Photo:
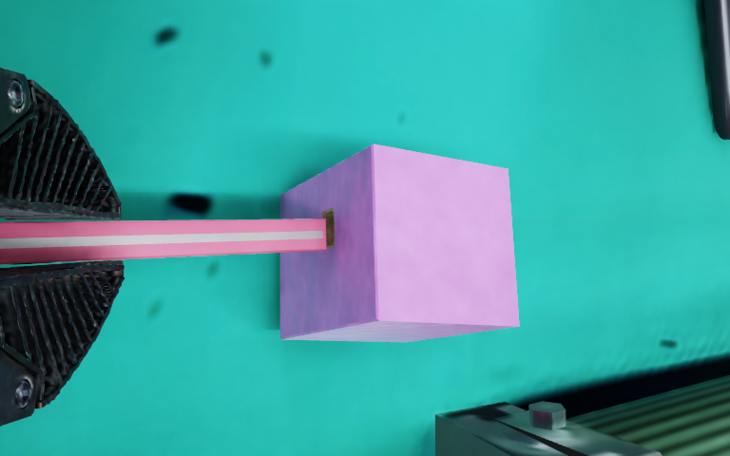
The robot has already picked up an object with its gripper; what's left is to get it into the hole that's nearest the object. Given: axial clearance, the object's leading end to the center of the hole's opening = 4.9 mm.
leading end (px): [321, 234]
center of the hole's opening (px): [328, 229]
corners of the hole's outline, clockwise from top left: [322, 214], [333, 209], [334, 243], [323, 248]
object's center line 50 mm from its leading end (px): [182, 238]
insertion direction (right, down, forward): [0.85, 0.10, 0.52]
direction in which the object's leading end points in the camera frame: [0.75, -0.02, 0.66]
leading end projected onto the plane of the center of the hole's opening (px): [334, 236]
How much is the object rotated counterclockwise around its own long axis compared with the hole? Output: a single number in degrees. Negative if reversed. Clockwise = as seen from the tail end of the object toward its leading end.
-10
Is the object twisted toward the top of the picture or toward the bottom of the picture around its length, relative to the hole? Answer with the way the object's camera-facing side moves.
down
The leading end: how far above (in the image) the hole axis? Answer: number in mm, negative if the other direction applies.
-2.1
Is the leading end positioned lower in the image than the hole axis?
yes
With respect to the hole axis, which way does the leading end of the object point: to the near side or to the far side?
far side
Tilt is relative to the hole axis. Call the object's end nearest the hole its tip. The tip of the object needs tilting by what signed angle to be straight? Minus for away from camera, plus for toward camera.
+10°
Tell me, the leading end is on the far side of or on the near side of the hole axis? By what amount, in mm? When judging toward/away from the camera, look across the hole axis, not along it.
near side, 4.8 mm
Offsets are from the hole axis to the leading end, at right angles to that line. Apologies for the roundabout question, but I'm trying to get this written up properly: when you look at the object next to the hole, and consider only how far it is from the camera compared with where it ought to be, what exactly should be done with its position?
Move it farther from the camera
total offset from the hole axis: 5.2 mm
